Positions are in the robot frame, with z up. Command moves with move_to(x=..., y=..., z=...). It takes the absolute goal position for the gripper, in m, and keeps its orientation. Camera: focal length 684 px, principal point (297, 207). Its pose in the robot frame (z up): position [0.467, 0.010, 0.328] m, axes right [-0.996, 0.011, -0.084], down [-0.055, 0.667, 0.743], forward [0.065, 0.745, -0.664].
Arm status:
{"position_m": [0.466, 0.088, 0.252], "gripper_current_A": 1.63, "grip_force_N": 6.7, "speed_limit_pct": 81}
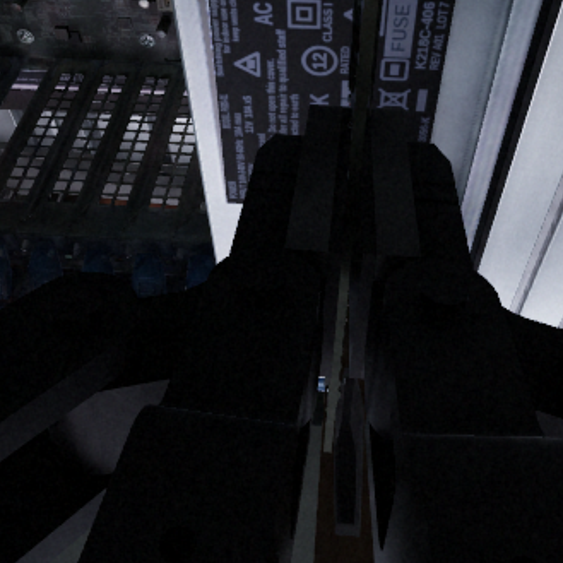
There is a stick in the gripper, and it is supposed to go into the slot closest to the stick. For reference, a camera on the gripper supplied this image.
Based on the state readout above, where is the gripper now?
[0.466, 0.088, 0.252]
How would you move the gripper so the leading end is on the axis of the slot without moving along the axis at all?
move_to(x=0.461, y=0.088, z=0.262)
